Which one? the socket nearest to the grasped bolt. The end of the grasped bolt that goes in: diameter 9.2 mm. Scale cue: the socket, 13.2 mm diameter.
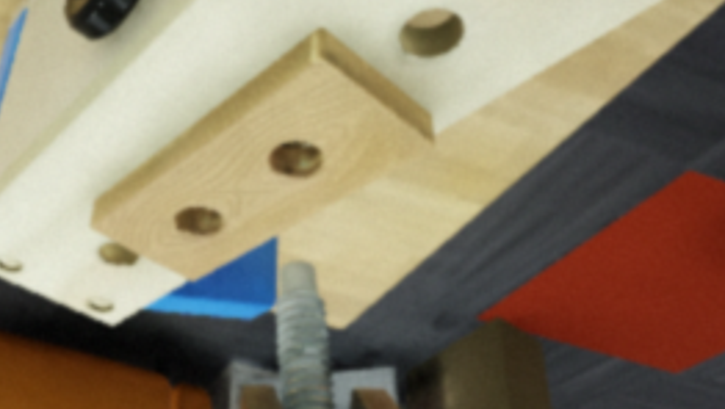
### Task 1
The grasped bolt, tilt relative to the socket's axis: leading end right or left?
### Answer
Left
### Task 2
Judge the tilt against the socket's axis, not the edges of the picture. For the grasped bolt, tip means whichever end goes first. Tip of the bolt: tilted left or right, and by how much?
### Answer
Left by 5°
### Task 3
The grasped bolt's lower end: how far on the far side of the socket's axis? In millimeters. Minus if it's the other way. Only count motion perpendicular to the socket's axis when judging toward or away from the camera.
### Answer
+4.9
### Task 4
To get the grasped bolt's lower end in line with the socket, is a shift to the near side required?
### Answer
Yes
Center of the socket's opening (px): (295, 160)
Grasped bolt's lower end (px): (296, 269)
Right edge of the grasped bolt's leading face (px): (315, 268)
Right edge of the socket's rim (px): (323, 160)
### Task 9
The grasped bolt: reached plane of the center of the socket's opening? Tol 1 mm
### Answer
No
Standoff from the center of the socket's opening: 28.6 mm
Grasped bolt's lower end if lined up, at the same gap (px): (294, 257)
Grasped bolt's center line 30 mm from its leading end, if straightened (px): (295, 387)
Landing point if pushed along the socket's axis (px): (298, 173)
